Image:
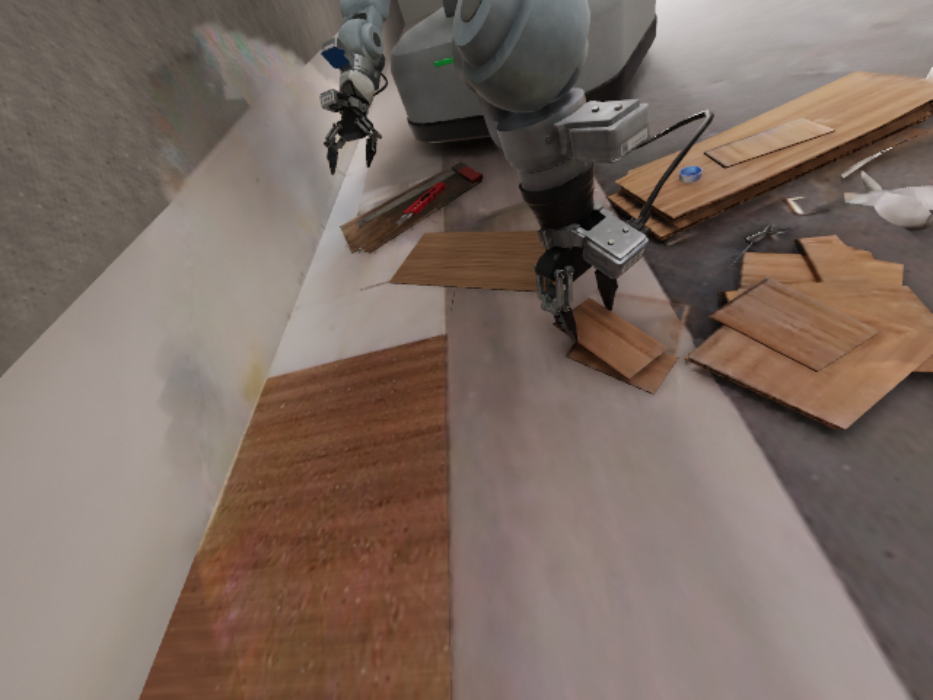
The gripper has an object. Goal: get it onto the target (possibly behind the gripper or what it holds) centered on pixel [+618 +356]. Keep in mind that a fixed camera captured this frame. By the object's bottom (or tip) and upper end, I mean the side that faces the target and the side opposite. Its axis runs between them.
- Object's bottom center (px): (607, 336)
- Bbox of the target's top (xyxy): [565, 329, 677, 393]
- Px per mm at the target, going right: 0.9
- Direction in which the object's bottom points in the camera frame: [0.16, 0.52, 0.84]
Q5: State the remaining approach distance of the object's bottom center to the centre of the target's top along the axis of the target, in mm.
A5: Unclear at this size: about 0 to 28 mm. A closer look would settle it.
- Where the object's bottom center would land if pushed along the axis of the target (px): (607, 345)
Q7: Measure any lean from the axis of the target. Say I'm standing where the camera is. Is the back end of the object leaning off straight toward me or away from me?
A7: Toward
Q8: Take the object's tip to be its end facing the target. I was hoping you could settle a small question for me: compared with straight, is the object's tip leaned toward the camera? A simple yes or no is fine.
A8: No
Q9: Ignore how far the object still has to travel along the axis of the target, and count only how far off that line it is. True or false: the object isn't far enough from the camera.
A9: False
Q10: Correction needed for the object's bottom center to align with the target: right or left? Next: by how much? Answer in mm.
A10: Right, 11.7 mm
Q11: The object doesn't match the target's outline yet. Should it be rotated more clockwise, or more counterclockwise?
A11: It should be rotated more counterclockwise.
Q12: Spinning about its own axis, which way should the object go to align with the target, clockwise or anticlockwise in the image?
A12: It should go anticlockwise.
